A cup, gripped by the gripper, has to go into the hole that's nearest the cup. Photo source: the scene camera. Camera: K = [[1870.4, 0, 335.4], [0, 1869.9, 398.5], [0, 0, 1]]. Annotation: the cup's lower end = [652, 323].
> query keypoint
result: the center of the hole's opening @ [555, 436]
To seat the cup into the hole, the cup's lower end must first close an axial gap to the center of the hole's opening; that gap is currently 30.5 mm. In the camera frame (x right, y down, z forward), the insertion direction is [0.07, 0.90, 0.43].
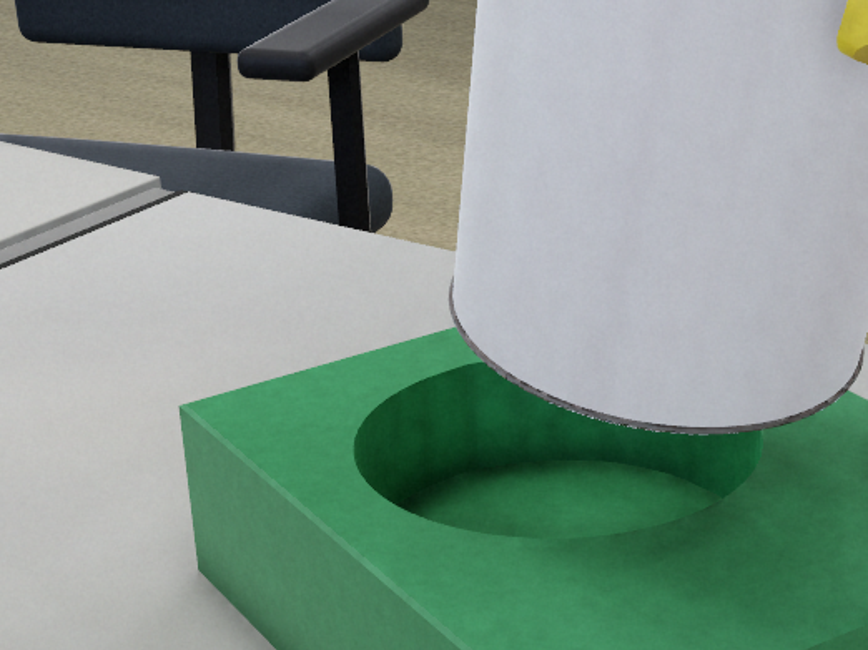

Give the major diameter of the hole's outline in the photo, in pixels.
407
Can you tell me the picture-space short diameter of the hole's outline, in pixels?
184
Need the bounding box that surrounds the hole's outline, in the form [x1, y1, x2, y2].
[353, 354, 761, 538]
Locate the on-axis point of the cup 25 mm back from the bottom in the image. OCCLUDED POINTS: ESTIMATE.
[674, 209]
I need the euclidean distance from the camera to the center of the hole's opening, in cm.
39.3 cm
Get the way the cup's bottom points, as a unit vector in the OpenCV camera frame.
[-0.07, 0.83, 0.55]
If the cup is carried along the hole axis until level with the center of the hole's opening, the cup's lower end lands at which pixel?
[652, 462]
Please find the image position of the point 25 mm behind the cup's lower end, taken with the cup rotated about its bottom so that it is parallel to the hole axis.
[652, 201]
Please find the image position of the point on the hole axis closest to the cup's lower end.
[552, 301]
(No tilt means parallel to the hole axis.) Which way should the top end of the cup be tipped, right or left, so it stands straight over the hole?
It should be tipped left.
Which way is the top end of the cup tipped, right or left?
It's tipped right.
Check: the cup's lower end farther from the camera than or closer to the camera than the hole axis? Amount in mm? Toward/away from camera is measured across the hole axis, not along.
12.0 mm closer
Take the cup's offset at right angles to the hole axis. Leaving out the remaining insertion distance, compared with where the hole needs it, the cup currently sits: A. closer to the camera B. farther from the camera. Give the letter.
A
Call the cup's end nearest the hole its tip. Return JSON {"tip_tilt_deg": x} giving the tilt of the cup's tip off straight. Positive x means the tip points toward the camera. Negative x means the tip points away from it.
{"tip_tilt_deg": -7}
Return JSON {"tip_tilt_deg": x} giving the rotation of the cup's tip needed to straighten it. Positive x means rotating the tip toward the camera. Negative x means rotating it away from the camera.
{"tip_tilt_deg": 7}
